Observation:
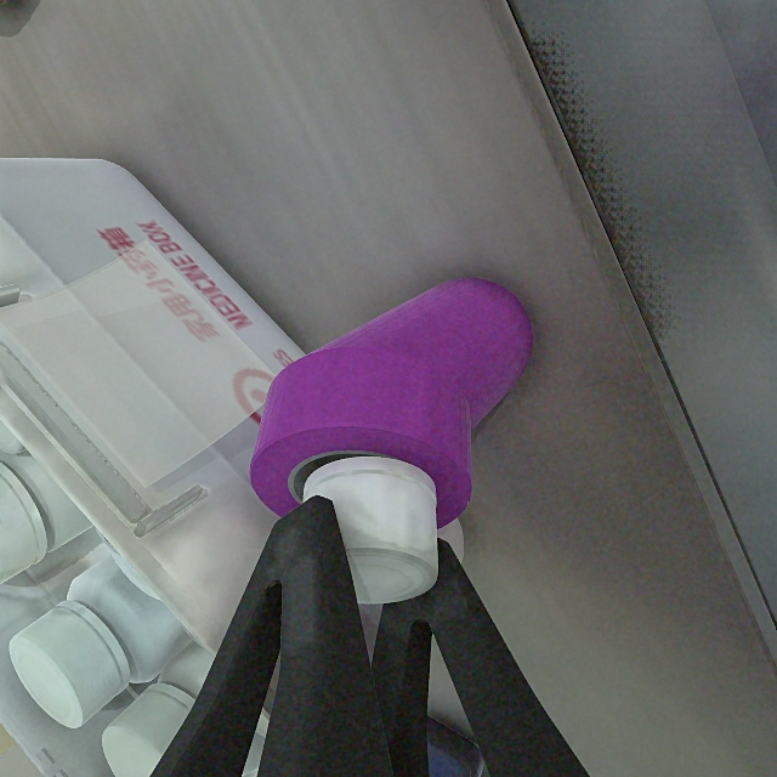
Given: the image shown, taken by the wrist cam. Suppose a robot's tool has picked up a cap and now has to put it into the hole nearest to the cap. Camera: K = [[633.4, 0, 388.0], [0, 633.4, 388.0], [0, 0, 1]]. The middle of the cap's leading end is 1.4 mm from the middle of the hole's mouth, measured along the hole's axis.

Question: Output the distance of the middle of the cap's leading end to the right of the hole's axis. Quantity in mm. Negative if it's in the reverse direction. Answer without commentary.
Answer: 2.1

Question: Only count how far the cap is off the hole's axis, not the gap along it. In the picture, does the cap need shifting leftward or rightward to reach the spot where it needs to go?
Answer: It needs shifting leftward.

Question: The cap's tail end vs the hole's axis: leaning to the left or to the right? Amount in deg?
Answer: Right, 3°

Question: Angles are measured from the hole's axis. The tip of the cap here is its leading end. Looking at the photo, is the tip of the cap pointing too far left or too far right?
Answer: It's pointing too far left.

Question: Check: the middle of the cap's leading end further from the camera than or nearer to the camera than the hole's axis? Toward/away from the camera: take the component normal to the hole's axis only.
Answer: Nearer

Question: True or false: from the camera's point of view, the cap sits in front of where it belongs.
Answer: True

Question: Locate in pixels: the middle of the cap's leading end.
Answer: [370, 492]

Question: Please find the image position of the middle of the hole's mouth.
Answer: [360, 491]

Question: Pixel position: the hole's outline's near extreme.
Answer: [363, 454]

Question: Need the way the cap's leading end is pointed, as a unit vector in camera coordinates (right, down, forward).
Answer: [0.00, -0.77, 0.64]

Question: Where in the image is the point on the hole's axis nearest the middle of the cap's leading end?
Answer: [359, 497]

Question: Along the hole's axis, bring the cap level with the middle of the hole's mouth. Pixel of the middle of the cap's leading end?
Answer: [370, 486]

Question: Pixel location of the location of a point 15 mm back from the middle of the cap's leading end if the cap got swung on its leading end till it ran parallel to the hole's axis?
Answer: [363, 563]

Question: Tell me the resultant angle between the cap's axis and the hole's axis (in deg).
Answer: 3°
